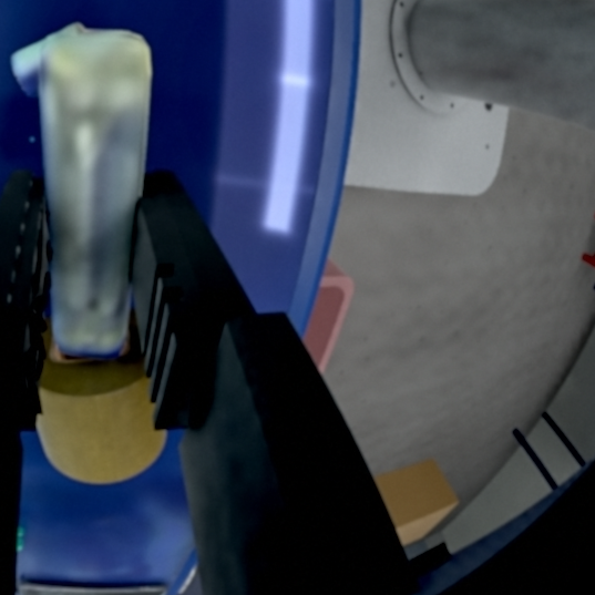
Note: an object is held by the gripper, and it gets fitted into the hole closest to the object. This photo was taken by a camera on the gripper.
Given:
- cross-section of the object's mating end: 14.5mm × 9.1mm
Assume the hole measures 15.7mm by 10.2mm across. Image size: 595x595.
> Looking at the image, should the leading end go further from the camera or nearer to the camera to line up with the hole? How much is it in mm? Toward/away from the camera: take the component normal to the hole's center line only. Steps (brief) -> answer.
Leading end at (90, 345), hole at (90, 343)
Gap along the axis ≈ 1.4 mm
Pushed straight in, it lands at (91, 350)
Its miss has a component of 7.2 px nearer to the camera
Scale that way ≈ 2.86 px/mm
Offset = 7.2 / 2.86 = 2.5 mm
Answer: 2.5 mm further

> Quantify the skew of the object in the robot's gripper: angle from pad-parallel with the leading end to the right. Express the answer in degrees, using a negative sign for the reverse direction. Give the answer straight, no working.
0

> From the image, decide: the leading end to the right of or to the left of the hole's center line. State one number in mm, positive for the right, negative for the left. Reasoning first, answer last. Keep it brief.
Leading end at (90, 345), hole at (90, 343)
Gap along the axis ≈ 1.4 mm
Pushed straight in, it lands at (91, 350)
Its miss has a component of 0.2 px to the right
Scale that way ≈ 4.59 px/mm
Offset = 0.2 / 4.59 = 0.0 mm
Answer: 0.0

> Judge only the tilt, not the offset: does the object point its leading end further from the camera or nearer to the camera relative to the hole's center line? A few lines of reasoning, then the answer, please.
If it were straight, the object would be seen about 51° from end-on
It's seen about 39° from end-on
Its back end leans 51 - 39 = 12° nearer to the camera, so its leading end points further from the camera
Answer: Further

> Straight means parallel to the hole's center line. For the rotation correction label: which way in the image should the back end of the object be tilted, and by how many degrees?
Left, 6°

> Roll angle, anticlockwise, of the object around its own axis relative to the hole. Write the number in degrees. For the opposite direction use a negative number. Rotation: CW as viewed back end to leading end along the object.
-8

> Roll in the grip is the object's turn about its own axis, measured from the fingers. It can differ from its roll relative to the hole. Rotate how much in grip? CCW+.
+9°

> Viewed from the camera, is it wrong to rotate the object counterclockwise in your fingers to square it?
No

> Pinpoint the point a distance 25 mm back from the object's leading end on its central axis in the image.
(91, 253)

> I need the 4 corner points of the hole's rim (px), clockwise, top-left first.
(56, 332), (124, 326), (127, 355), (53, 361)

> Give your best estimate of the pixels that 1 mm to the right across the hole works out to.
4.5

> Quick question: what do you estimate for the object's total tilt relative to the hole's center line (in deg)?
14
